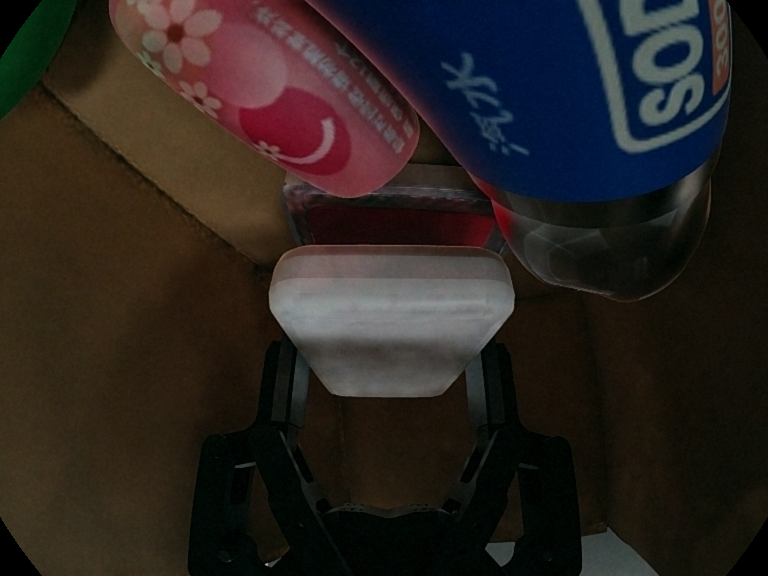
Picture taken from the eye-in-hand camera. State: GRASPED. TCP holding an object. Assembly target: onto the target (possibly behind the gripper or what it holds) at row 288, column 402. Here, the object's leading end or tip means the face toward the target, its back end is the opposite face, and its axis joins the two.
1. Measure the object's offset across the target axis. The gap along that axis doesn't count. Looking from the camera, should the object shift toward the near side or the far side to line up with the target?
Far side
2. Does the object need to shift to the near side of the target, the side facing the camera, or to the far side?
far
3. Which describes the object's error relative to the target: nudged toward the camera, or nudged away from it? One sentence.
It's nudged toward the camera.
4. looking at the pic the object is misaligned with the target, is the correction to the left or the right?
to the right
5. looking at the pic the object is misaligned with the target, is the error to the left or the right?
to the left
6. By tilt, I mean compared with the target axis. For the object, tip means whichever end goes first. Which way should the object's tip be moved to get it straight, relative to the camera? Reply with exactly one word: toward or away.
toward
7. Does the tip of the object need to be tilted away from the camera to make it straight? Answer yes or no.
no
